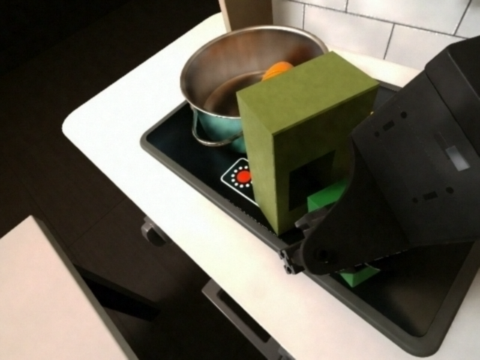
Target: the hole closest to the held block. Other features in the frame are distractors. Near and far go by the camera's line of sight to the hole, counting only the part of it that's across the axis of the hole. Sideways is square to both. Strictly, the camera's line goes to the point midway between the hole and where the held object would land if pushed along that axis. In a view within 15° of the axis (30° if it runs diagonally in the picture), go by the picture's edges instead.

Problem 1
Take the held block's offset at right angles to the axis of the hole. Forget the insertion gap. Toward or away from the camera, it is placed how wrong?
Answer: Too far away from the camera

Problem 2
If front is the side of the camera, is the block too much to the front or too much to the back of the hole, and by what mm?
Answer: Too much to the back, 18.8 mm.

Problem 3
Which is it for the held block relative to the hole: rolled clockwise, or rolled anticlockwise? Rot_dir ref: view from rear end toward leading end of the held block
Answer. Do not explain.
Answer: clockwise

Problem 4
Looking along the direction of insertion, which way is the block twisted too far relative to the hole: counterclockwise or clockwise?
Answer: clockwise

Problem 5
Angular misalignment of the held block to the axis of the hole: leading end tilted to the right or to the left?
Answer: left

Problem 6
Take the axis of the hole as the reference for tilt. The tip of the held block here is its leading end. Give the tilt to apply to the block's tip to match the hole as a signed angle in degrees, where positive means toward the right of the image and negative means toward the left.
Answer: +7°

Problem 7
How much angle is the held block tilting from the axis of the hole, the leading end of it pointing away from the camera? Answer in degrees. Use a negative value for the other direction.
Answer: 14

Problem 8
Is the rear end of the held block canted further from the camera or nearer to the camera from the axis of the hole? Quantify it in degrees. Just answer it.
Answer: nearer, 14 deg

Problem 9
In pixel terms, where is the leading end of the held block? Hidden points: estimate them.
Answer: (326, 211)

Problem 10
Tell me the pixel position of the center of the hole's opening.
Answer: (310, 183)

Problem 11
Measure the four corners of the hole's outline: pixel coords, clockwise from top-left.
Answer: (289, 172), (335, 149), (326, 192), (288, 212)

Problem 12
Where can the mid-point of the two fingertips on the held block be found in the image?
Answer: (337, 229)

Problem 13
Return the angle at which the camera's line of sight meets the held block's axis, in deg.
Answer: 57 deg

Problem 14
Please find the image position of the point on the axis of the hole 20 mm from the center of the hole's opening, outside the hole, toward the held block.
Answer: (332, 210)

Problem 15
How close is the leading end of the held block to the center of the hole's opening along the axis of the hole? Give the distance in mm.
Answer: 12.1 mm

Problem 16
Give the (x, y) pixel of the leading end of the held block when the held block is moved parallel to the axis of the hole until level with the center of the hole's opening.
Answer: (314, 196)
